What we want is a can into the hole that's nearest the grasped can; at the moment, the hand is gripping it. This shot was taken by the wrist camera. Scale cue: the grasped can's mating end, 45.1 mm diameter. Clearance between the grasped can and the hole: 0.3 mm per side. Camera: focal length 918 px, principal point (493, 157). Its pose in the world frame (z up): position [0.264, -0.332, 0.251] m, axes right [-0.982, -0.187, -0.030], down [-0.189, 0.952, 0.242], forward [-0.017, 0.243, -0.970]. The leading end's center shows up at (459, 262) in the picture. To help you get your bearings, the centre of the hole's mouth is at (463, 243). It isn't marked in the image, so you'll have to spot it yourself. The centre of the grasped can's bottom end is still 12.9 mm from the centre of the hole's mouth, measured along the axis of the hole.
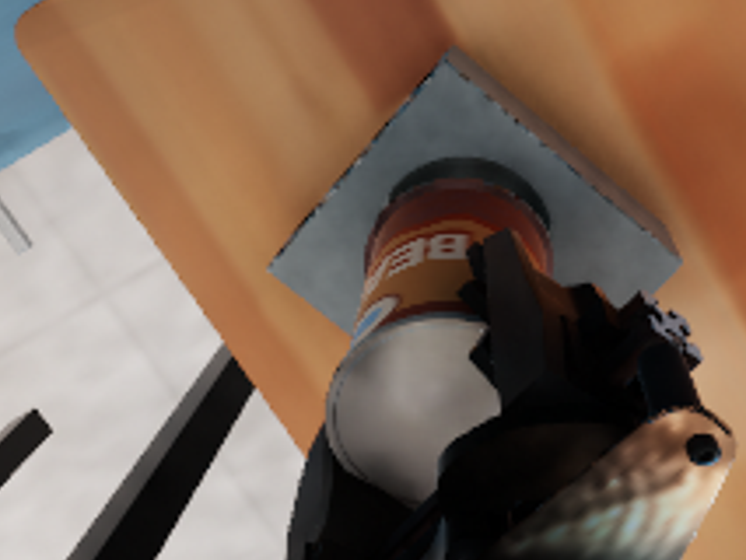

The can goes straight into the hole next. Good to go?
No. Tilt the can's rear end 3.4° to the left and 9.3° nearer to the camera, pivoting on its leading end. Then push it straight in.
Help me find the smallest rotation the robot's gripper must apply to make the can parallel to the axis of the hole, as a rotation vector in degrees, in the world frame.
[9, 4, 0]
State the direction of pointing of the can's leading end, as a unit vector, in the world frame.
[0.06, -0.16, -0.98]
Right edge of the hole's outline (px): (552, 260)
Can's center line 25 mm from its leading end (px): (455, 321)
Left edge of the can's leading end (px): (365, 248)
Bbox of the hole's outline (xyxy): [373, 156, 554, 327]
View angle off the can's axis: 30.4°
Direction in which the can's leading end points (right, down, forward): [0.00, -0.40, 0.91]
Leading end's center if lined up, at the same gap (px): (460, 261)
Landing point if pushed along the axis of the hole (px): (462, 244)
